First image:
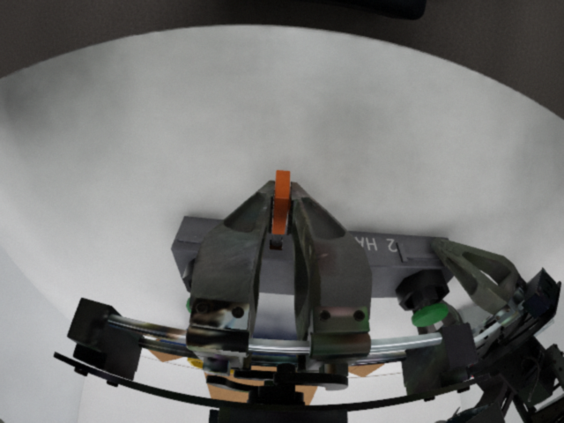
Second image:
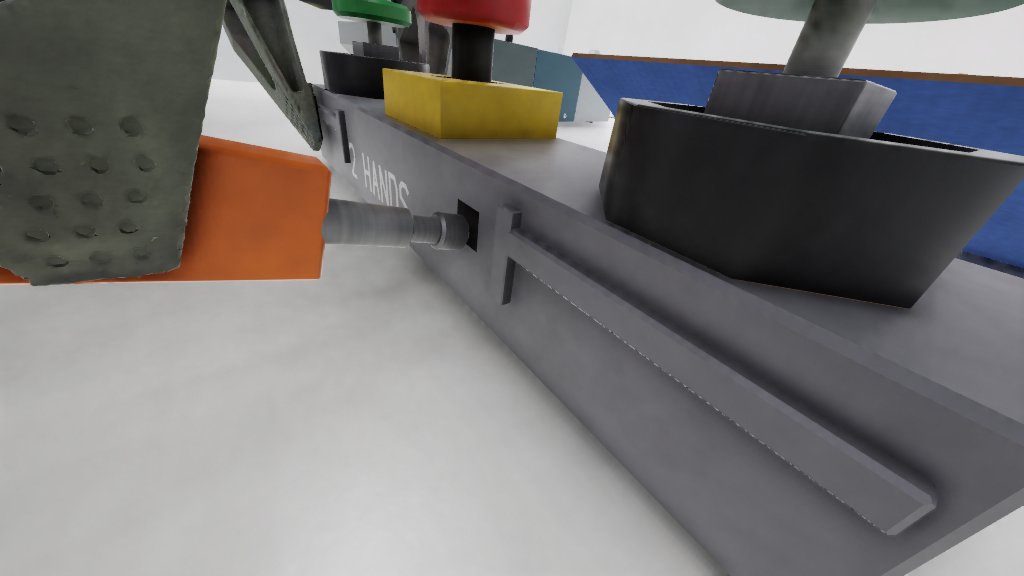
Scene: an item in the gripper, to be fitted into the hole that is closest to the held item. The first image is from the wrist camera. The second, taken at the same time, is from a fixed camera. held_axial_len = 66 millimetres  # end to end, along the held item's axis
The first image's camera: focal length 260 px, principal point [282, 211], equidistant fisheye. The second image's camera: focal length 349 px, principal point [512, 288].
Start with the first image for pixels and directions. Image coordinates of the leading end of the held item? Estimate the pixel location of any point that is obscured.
[276, 242]
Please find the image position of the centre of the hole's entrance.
[276, 245]
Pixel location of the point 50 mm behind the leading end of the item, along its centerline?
[280, 201]
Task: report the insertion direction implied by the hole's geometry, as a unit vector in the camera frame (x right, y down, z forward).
[-0.09, 0.74, 0.66]
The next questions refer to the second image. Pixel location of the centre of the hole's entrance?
[467, 225]
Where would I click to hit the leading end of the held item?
[460, 232]
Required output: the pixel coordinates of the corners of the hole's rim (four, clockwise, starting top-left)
[457, 198], [479, 212], [477, 252], [456, 236]
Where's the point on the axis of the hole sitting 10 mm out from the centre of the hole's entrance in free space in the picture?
[425, 232]
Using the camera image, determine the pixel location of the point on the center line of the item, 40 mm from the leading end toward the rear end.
[238, 213]
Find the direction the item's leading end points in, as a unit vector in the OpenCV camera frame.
[0.75, -0.03, 0.66]
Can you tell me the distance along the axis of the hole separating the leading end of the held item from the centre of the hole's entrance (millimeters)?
1.4 mm
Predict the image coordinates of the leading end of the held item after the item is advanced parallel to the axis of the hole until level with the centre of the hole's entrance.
[466, 231]
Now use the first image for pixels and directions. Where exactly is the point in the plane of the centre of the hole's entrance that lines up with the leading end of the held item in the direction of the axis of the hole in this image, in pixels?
[276, 243]
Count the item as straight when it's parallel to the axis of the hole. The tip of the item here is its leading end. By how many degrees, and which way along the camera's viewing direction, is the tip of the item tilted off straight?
14° away from the camera
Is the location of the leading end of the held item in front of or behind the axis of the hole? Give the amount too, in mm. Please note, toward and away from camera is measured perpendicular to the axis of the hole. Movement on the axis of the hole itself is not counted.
Behind, 1.7 mm
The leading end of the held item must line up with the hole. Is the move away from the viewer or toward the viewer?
Toward
